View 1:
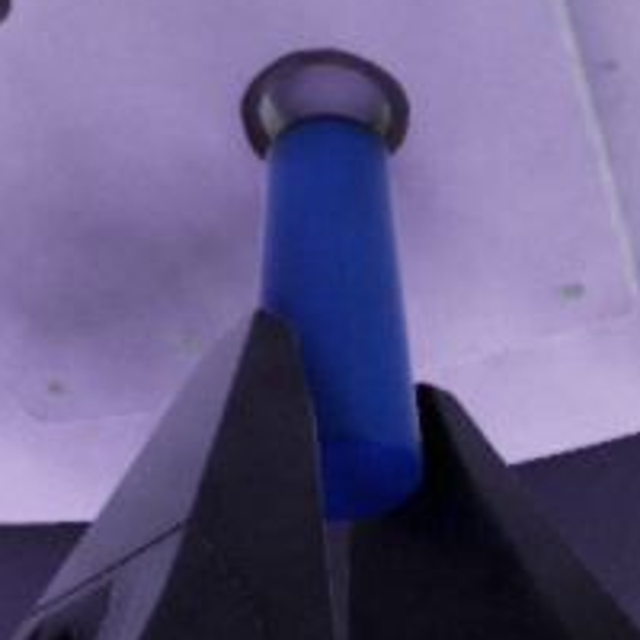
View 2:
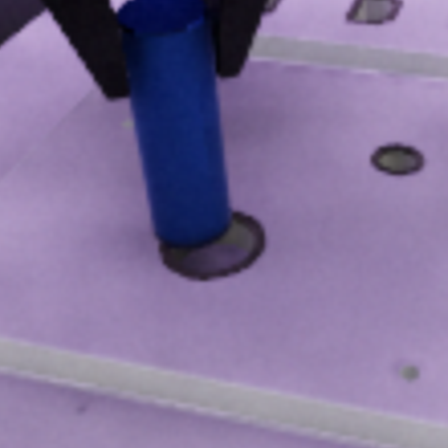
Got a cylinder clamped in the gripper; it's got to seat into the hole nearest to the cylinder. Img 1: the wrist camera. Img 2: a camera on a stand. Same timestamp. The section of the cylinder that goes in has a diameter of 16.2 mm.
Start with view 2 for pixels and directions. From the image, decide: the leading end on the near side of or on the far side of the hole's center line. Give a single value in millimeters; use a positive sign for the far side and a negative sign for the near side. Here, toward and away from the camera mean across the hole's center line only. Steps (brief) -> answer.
View 2: leading end at (192, 224), hole at (212, 242)
View 1: leading end at (327, 160), hole at (325, 118)
Let g be the gap along the axis, d the offset away from view 2's camera, and s the offset to the right in view 2
s ≈ -3.5 mm
In view 2 it looks 4.3 mm out along the axis: 0.76 g + 0.65 d + 0.01 s = 4.3
In view 1 it looks 0.7 mm across the axis (right is positive): -0.66 d - 0.75 s = 0.7
Solving: g = 3.2 mm, d = 2.9 mm
Answer: 2.9
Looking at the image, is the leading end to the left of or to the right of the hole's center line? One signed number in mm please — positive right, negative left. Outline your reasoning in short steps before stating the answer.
Leading end at (192, 224), hole at (212, 242)
Gap along the axis ≈ 3.1 mm
Pushed straight in, it lands at (194, 235)
Its miss has a component of 17.4 px left
Scale that way ≈ 4.92 px/mm
Offset = 17.4 / 4.92 = 3.5 mm
Answer: -3.5
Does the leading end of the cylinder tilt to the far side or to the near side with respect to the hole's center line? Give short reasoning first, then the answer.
Leading end at (192, 224)
30 mm back along its center line: (174, 104)
If it were straight, that would be at (176, 100)
The difference has a component of 3.7 px to the near side
At about 2.76 px/mm, that's 3.7 / 2.76 = 1.3 mm
Its rear end leans asin(1.3 / 30) = 2° that way, so its leading end points to the far side
Answer: Far side
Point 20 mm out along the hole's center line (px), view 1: (319, 222)
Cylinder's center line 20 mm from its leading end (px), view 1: (329, 266)
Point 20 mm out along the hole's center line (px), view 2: (203, 164)
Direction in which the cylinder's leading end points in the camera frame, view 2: [0.00, 0.82, 0.57]
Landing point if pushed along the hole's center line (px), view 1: (328, 145)
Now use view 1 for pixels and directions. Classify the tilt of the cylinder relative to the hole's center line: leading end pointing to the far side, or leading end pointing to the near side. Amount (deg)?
1° to the far side
